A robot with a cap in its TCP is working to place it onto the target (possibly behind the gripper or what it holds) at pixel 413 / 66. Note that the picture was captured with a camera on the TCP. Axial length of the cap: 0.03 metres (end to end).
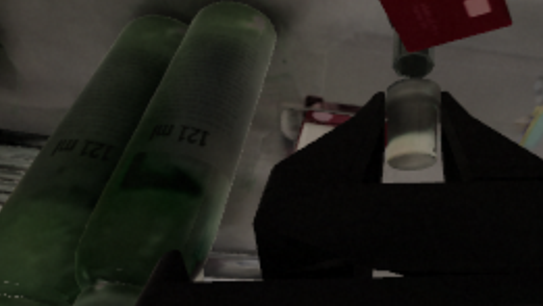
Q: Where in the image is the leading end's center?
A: [413, 89]

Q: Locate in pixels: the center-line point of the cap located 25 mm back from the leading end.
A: [412, 150]

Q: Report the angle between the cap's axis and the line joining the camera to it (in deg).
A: 61 degrees

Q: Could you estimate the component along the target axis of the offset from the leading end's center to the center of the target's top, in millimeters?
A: 10 mm

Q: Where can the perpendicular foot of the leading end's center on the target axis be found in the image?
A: [413, 85]

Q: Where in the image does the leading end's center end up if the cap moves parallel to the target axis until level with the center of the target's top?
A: [413, 70]

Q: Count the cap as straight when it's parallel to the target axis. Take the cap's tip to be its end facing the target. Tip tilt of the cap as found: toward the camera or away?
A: As found, the tip is tilted 11° toward the camera.

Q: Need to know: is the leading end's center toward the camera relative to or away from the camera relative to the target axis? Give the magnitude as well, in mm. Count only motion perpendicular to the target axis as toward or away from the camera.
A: Away, 3 mm
